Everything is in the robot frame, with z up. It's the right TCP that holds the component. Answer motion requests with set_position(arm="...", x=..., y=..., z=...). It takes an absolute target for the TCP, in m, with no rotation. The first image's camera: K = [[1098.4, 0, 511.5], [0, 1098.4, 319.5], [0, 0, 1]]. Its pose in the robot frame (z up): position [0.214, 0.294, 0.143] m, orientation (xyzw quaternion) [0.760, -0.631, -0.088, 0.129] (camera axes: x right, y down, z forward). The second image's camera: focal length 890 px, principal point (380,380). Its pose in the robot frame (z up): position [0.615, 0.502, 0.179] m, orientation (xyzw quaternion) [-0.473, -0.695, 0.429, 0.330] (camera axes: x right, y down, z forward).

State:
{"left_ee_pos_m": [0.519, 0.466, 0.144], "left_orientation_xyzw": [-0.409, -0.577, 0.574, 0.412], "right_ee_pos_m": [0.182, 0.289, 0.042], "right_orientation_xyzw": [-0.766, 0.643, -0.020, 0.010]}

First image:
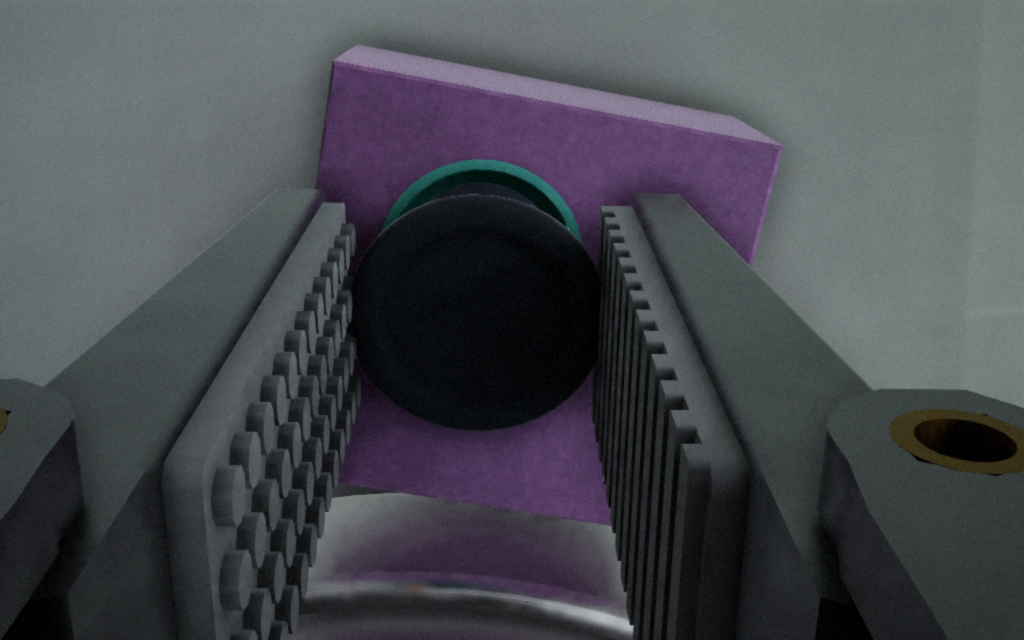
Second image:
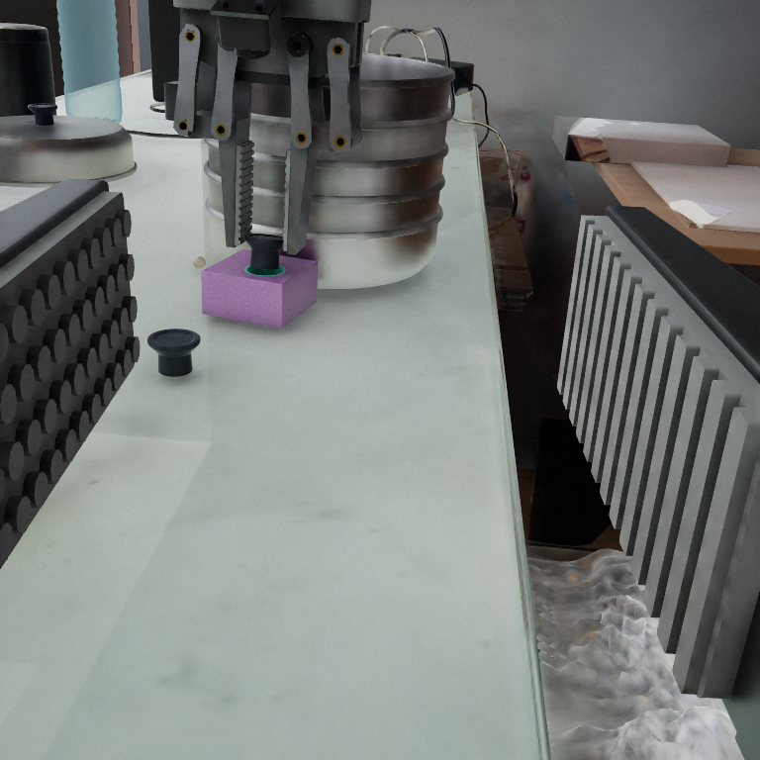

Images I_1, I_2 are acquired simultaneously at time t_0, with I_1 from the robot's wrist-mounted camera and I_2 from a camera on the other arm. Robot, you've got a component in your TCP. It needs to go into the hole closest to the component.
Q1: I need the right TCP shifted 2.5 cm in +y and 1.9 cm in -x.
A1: set_position(arm="right", x=0.163, y=0.314, z=0.042)
